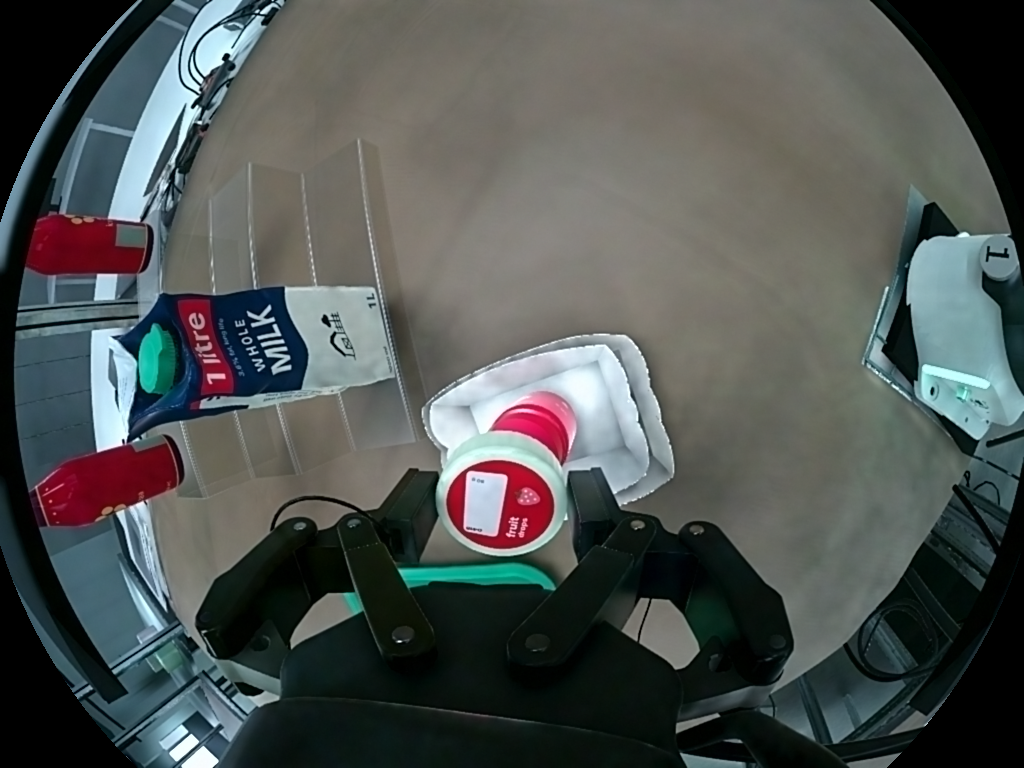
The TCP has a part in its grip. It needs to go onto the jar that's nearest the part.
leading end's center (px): [503, 486]
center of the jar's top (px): [517, 458]
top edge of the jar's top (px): [518, 418]
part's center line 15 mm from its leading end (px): [500, 504]
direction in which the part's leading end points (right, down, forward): [0.04, -0.25, 0.97]
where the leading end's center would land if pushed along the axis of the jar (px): [526, 452]

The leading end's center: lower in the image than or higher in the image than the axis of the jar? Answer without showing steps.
higher

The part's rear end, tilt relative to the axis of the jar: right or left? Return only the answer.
right

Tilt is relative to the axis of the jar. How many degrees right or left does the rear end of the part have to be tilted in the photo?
12° left.

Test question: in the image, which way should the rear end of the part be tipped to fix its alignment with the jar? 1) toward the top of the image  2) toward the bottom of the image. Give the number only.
1

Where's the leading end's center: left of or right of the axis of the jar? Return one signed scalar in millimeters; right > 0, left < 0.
5
